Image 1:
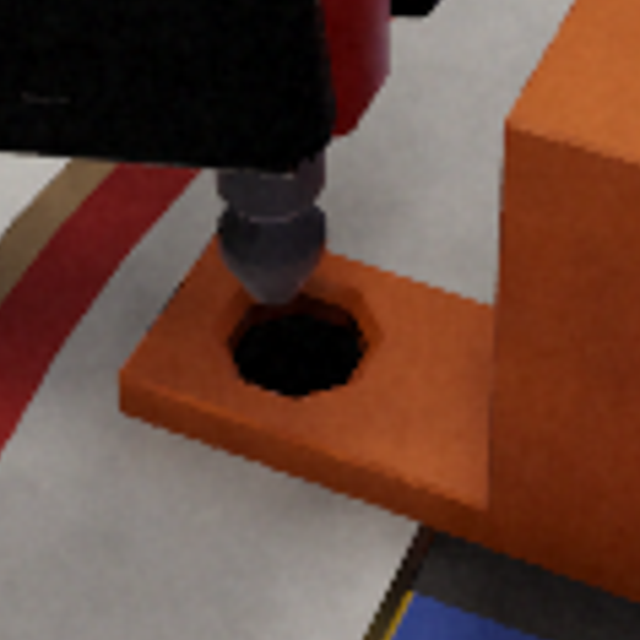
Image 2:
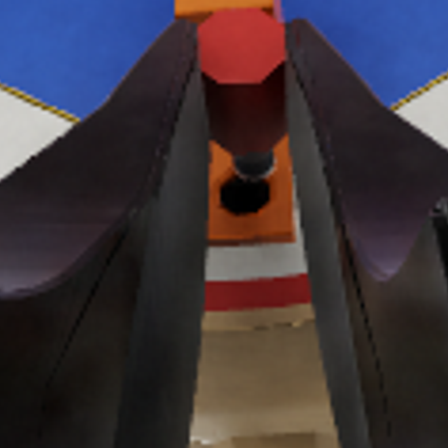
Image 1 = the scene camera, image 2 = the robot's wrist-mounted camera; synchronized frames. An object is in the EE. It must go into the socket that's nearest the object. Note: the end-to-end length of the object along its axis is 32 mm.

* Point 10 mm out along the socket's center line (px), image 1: (297, 197)
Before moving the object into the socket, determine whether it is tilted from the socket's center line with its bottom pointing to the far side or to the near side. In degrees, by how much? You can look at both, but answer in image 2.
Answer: Far side, 1 deg
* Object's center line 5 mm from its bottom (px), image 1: (272, 223)
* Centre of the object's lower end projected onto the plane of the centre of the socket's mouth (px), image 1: (275, 357)
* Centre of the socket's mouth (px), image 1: (297, 333)
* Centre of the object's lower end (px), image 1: (274, 292)
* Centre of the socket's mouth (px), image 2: (243, 190)
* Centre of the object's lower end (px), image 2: (255, 175)
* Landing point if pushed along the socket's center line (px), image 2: (258, 192)
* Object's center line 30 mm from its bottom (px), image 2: (239, 51)
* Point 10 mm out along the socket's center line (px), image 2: (237, 154)
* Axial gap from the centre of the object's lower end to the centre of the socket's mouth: 5 mm
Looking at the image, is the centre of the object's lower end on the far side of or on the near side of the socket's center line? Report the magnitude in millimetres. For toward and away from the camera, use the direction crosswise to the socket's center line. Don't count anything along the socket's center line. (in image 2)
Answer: Near side, 1 mm
